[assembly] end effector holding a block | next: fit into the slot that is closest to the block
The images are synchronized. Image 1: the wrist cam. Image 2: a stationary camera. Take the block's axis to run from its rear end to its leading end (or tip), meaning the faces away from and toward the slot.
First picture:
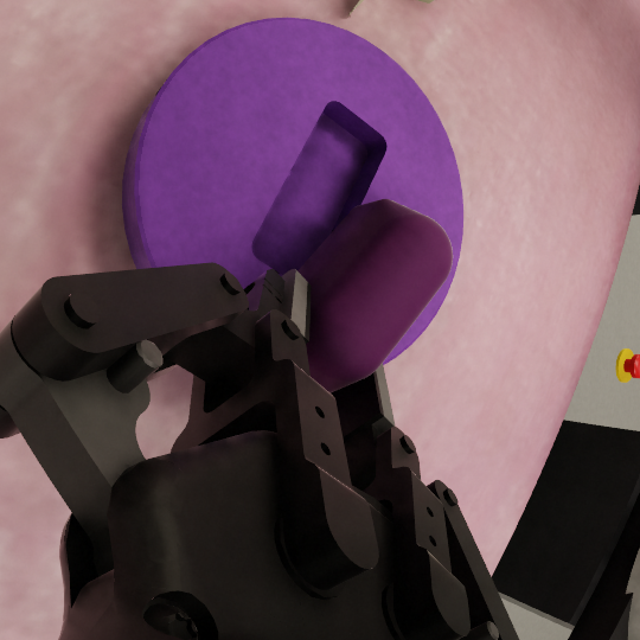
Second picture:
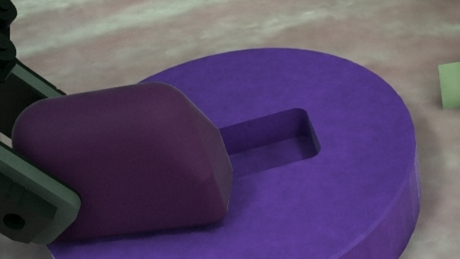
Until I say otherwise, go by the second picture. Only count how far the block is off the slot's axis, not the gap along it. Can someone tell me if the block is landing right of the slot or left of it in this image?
It's landing left of it.
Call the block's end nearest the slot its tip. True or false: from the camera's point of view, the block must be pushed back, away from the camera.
True
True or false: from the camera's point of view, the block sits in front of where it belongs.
True
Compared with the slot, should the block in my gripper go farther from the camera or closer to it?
It should go farther from the camera.
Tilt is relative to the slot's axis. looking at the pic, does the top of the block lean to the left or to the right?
left
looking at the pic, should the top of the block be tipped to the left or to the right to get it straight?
right
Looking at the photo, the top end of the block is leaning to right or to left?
left
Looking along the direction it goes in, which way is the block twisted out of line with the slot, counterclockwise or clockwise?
It's twisted 14° clockwise out of line.
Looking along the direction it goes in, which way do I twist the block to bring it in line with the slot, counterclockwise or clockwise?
Twist it 14° counterclockwise.
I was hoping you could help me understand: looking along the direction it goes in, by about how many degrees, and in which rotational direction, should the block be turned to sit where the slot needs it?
14° counterclockwise
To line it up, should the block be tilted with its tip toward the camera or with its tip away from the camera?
Tilt it 2° with its tip away from the camera.
